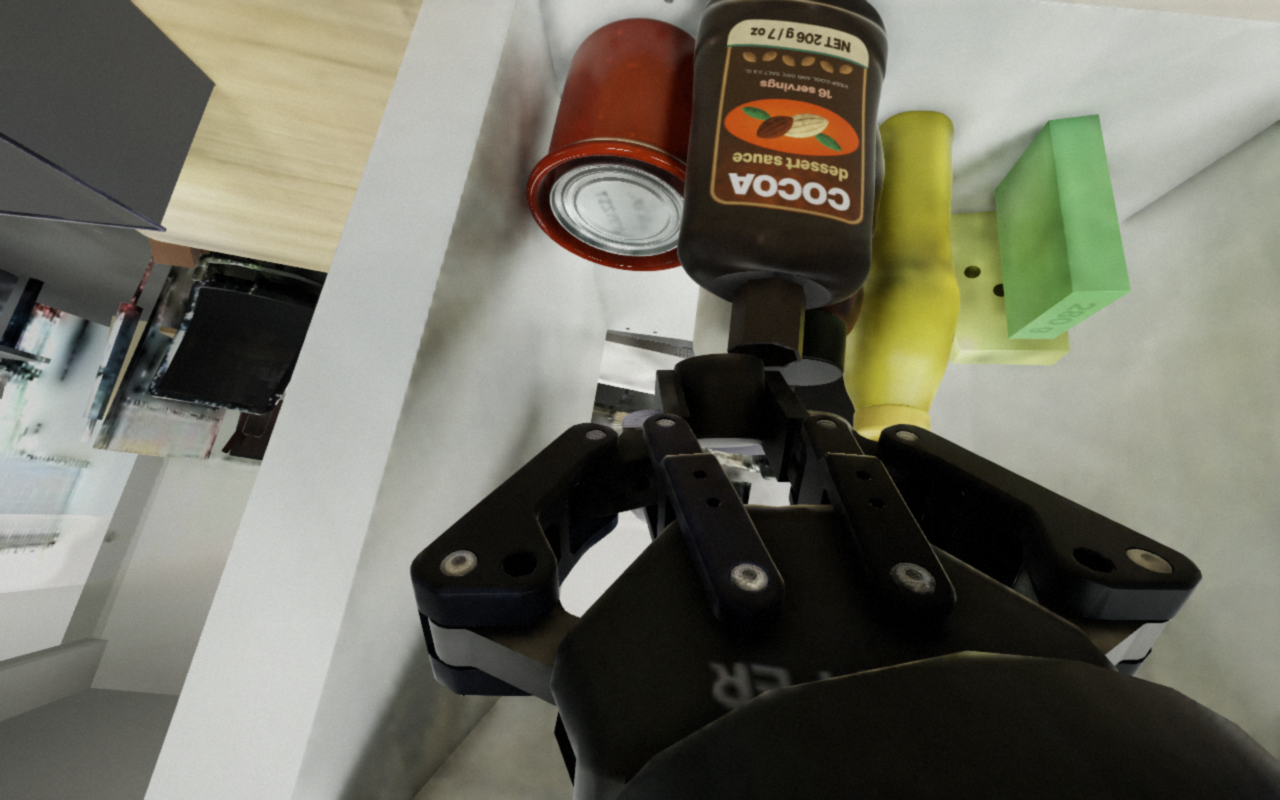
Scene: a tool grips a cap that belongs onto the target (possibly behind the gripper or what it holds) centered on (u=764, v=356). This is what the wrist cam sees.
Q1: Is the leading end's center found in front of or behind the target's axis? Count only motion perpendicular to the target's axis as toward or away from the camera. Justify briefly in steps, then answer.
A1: Leading end at [718, 365], target at [764, 356]
Gap along the axis ≈ 5.8 mm
Pushed straight on, it lands at [720, 349]
Its miss has a component of 2.7 px toward the viewer
Scale that way ≈ 1.07 px/mm
Offset = 2.7 / 1.07 = 2.5 mm
=> In front

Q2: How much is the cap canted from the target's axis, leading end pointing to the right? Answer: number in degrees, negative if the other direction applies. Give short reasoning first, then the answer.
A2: Leading end at [718, 365]
20 mm back along its center line: [719, 423]
If it were straight, that would be at [711, 422]
The difference has a component of 7.8 px to the right
At about 3.05 px/mm, that's 7.8 / 3.05 = 2.6 mm
Its tail end leans asin(2.6 / 20) = 7° that way, so its leading end points to the left
=> -7

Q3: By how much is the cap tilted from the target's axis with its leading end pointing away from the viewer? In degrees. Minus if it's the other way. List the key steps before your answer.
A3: Leading end at [718, 365]
20 mm back along its center line: [719, 423]
If it were straight, that would be at [711, 422]
The difference has a component of 1.1 px away from the viewer
At about 0.69 px/mm, that's 1.1 / 0.69 = 1.6 mm
Its tail end leans asin(1.6 / 20) = 5° that way, so its leading end points toward the viewer
=> -5

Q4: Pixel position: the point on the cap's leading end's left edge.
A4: [673, 367]

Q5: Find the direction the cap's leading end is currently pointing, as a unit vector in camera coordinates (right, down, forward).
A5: [0.01, -0.98, 0.20]

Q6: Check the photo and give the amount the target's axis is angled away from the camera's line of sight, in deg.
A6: 69
